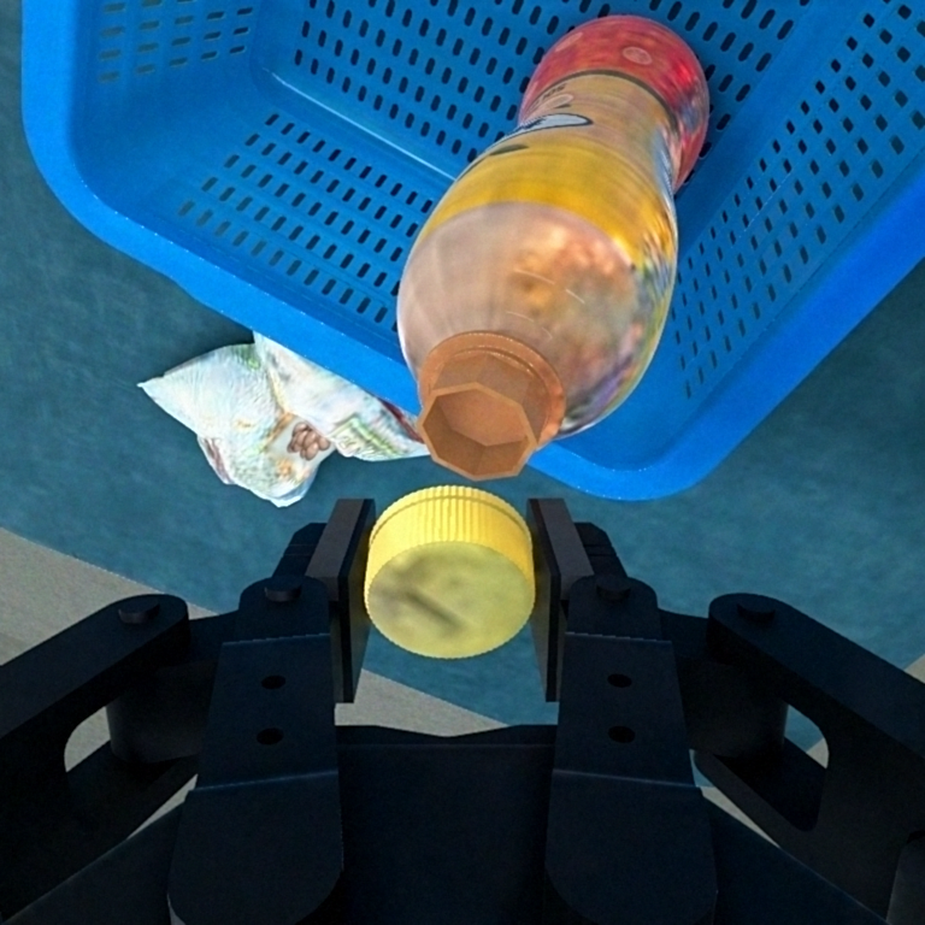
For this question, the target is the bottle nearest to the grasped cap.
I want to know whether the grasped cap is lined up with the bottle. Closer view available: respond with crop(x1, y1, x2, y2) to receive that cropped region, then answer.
crop(230, 300, 600, 670)
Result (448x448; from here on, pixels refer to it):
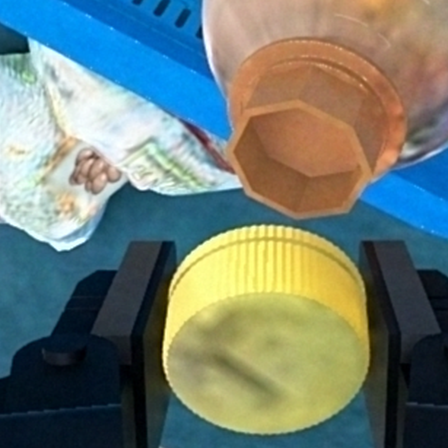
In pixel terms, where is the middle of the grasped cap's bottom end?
(267, 303)
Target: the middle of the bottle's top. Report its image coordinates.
(296, 162)
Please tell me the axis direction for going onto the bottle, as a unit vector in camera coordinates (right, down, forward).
[0.26, -0.63, 0.73]
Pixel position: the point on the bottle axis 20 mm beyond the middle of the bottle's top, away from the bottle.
(263, 243)
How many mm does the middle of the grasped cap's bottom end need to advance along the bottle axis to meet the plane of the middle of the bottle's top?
22 mm
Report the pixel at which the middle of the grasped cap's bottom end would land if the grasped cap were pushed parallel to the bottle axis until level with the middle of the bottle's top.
(302, 210)
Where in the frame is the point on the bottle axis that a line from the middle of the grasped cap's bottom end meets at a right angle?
(259, 253)
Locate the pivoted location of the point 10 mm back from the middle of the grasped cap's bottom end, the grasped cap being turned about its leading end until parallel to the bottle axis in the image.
(249, 351)
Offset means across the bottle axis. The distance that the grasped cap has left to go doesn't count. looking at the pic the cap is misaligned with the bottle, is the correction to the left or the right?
to the left
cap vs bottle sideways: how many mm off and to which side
4 mm, right
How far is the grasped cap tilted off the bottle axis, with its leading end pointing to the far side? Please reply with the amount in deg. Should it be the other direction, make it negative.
+10
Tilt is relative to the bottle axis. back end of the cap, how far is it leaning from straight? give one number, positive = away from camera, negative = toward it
-10°
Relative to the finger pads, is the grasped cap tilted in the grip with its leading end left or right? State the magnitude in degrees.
0°
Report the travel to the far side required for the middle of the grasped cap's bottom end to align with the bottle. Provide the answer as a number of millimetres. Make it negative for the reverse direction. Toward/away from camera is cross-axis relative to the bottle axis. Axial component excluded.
-10
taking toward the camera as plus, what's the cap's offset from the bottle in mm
-10 mm
